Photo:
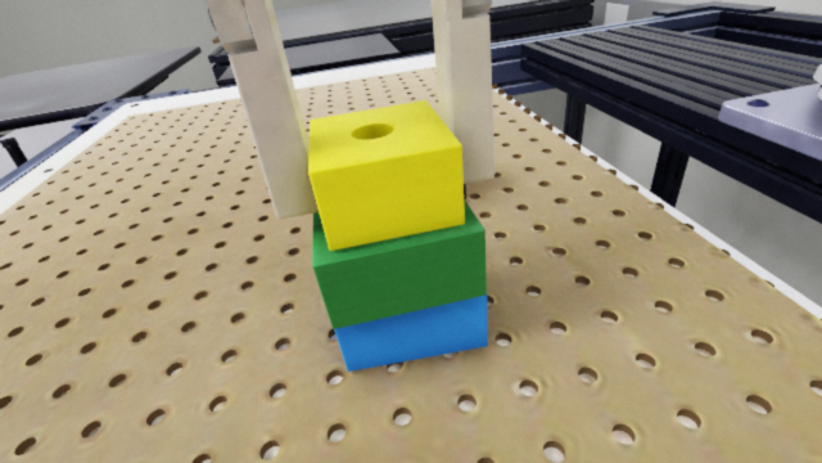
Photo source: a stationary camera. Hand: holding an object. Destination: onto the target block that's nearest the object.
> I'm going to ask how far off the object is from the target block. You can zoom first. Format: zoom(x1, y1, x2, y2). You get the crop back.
zoom(110, 40, 460, 390)
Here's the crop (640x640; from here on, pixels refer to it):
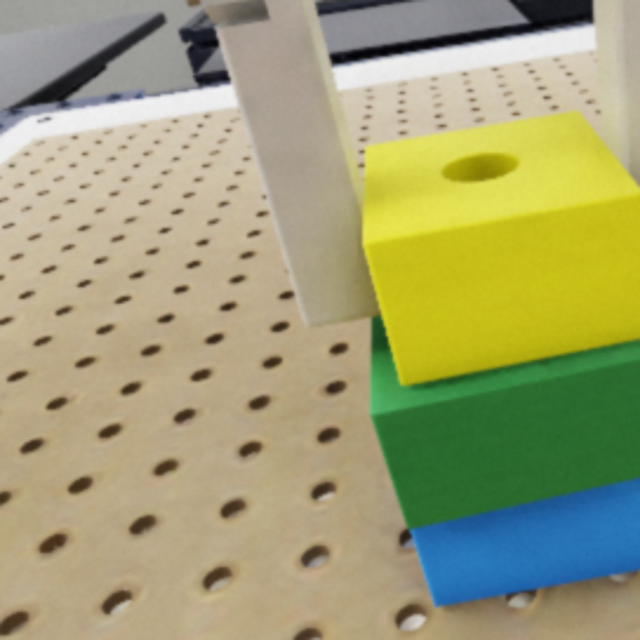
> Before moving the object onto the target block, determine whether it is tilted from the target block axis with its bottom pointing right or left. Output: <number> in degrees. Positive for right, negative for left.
-1
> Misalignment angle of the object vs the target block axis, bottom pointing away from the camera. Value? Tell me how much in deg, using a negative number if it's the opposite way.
0
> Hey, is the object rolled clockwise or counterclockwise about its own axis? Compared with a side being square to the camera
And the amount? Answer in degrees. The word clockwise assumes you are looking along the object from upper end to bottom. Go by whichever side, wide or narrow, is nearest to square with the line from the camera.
4 deg counterclockwise
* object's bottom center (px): (508, 297)
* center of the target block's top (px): (507, 300)
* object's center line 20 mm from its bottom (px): (495, 212)
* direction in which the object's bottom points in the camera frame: [0.10, 0.82, 0.56]
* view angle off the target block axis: 60 deg
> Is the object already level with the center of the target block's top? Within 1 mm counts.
yes
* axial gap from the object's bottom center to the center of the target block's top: 0.9 mm
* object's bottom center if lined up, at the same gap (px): (507, 297)
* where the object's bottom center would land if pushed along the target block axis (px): (509, 300)
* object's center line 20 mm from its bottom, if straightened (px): (494, 212)
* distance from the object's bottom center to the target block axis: 0.4 mm
